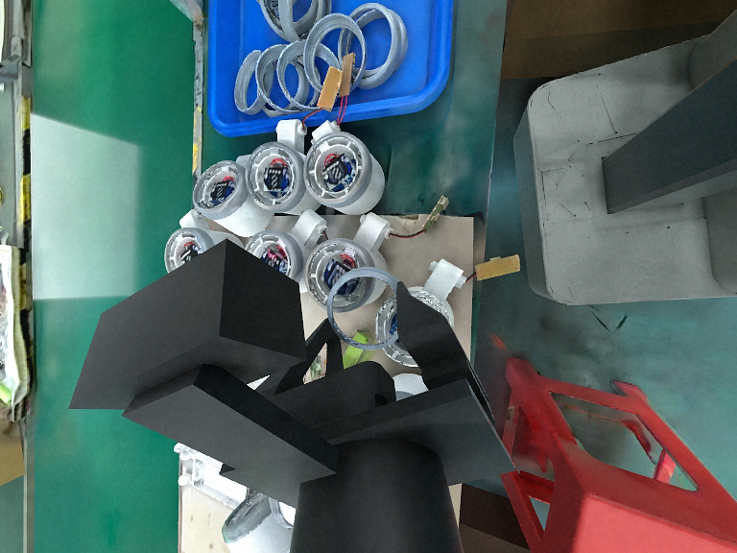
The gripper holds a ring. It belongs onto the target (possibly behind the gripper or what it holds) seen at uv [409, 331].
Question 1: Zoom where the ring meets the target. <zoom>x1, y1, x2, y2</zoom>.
<zoom>260, 180, 500, 420</zoom>
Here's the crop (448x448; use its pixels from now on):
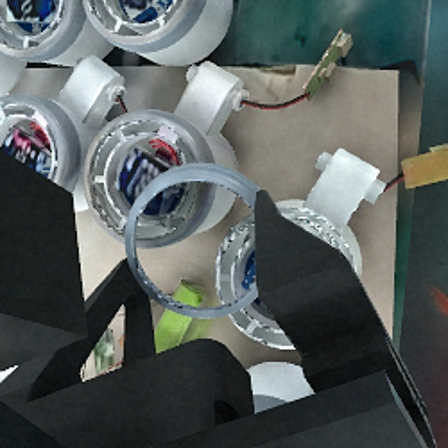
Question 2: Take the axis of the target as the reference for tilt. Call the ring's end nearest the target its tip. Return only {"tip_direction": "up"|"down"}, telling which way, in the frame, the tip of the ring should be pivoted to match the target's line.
{"tip_direction": "down"}
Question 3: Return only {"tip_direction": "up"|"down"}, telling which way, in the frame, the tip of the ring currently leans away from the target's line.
{"tip_direction": "up"}
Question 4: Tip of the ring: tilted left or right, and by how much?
Left by 9°
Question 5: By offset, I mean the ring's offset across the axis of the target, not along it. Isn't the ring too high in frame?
Yes
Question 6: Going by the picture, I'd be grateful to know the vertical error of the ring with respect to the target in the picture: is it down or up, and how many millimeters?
Up, 17 mm
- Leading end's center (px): (202, 238)
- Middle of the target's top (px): (279, 282)
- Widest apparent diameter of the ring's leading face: 153 px
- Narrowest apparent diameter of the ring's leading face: 144 px
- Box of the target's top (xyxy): [216, 216, 347, 348]
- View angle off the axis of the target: 17°
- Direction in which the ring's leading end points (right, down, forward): [0.19, -0.16, 0.97]
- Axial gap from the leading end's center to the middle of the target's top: 0.8 cm
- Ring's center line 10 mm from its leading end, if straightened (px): (194, 242)
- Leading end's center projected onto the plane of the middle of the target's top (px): (209, 235)
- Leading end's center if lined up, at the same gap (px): (275, 287)
